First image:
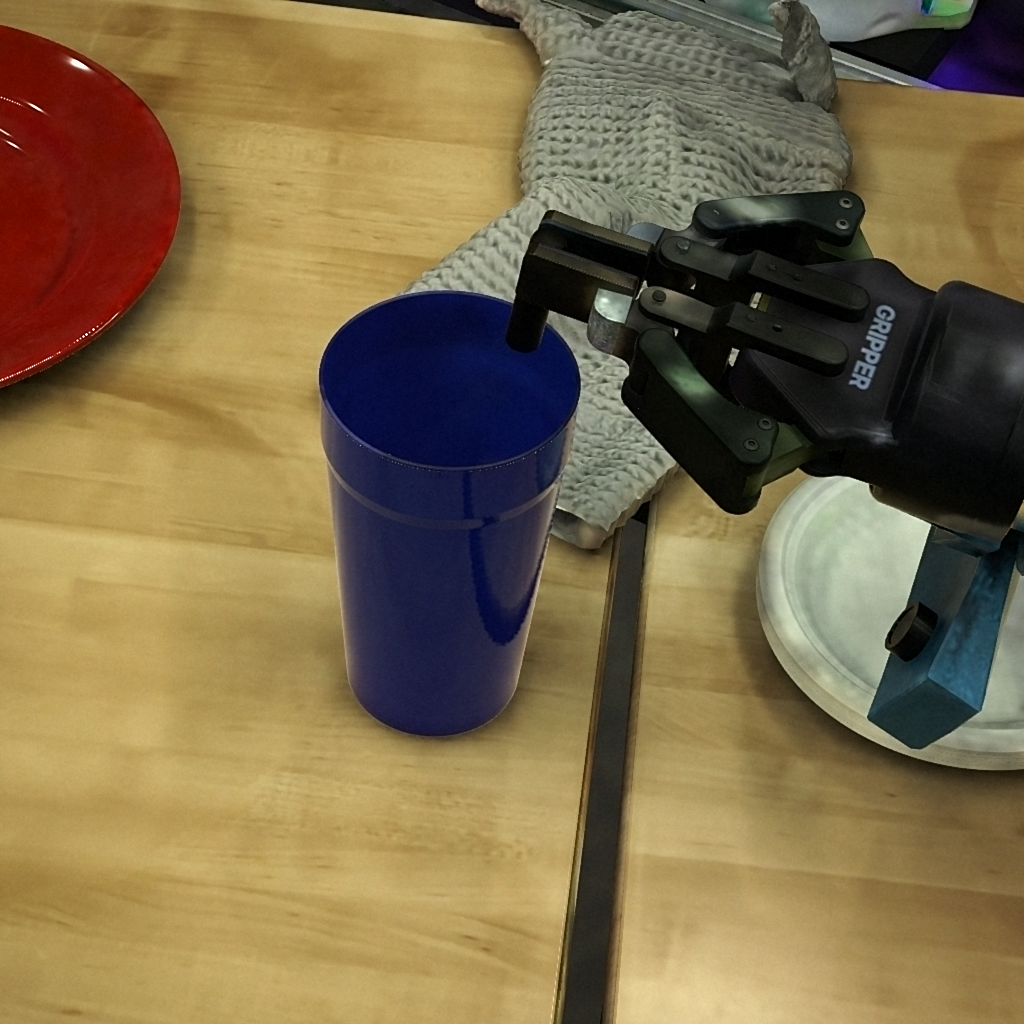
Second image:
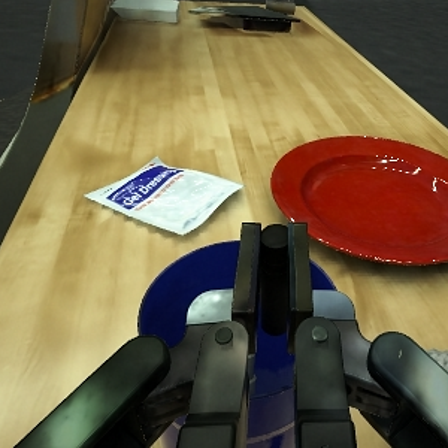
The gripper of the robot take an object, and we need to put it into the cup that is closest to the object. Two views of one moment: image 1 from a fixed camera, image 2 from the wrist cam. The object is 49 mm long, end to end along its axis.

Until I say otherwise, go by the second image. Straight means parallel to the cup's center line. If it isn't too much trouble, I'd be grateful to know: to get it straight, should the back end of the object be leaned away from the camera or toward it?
Away
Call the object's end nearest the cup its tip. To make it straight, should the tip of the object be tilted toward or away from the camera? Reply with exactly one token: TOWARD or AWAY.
TOWARD
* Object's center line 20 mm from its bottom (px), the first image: [533, 298]
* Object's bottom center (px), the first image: [522, 339]
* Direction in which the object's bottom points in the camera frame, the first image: [-0.17, 0.61, 0.77]
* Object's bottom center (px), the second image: [275, 321]
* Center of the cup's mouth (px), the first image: [450, 376]
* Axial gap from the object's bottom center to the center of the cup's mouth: 12 mm
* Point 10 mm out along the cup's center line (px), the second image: [244, 287]
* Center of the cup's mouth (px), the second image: [243, 304]
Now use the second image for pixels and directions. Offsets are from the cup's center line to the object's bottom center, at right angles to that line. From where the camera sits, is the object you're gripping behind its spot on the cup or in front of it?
In front
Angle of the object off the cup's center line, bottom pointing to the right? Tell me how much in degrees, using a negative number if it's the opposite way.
3
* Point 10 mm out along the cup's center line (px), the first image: [451, 354]
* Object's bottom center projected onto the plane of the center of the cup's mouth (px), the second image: [273, 344]
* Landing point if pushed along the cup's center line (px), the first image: [520, 366]
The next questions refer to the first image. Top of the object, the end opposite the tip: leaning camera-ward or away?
Camera-ward
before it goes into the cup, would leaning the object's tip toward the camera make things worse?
no
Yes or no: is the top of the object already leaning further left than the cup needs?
no
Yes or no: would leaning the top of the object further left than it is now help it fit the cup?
yes
